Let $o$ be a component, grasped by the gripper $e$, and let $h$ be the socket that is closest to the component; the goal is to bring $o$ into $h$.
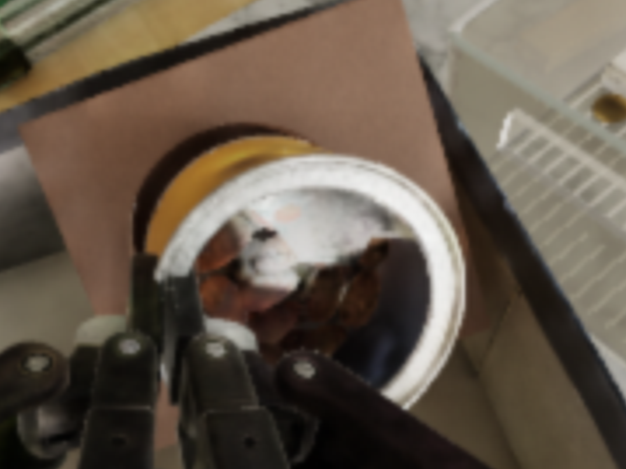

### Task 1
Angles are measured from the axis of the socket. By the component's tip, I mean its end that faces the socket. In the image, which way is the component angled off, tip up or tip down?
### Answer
Tip up
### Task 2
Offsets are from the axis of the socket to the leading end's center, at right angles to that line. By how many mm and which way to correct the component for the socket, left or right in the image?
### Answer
5.1 mm left
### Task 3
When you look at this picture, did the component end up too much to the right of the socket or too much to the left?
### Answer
right
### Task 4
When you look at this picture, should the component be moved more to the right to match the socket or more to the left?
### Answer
left
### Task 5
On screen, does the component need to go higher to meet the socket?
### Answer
Yes
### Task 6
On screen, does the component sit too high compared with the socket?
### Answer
No
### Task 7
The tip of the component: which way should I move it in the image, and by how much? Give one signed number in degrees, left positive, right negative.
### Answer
-4.9°
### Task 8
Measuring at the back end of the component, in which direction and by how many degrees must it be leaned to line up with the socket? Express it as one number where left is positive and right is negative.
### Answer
+4.9°
